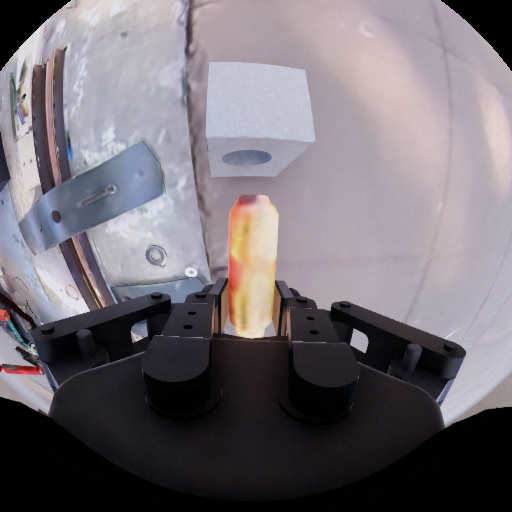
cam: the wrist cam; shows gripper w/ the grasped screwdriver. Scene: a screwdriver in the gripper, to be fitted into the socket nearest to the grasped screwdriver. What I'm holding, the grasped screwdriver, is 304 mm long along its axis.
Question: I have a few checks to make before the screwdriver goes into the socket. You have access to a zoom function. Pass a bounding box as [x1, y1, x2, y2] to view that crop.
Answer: [90, 140, 370, 420]
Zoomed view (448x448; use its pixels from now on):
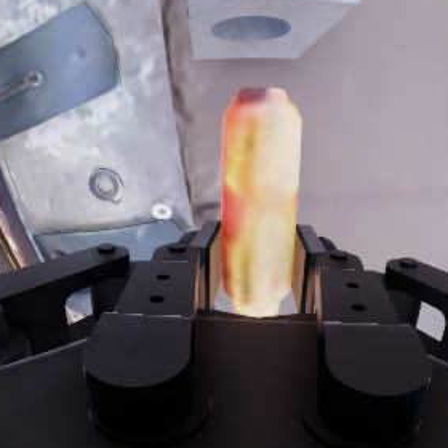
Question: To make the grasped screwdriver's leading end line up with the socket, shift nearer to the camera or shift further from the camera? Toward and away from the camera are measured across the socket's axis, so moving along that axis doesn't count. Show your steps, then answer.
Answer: Leading end at [263, 91], socket at [250, 30]
Gap along the axis ≈ 25.0 mm
Pushed straight in, it lands at [260, 24]
Its miss has a component of 4.9 px nearer to the camera
Scale that way ≈ 0.85 px/mm
Offset = 4.9 / 0.85 = 5.8 mm
Final answer: further
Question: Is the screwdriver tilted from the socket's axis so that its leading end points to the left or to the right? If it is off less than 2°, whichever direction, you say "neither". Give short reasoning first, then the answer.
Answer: Leading end at [263, 91]
50 mm back along its center line: [257, 230]
If it were straight, that would be at [268, 230]
The difference has a component of 10.8 px to the left
At about 2.75 px/mm, that's 10.8 / 2.75 = 3.9 mm
Its tail end leans asin(3.9 / 50) = 4° that way, so its leading end points to the right
Final answer: right
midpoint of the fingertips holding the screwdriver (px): [257, 252]
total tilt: 4°
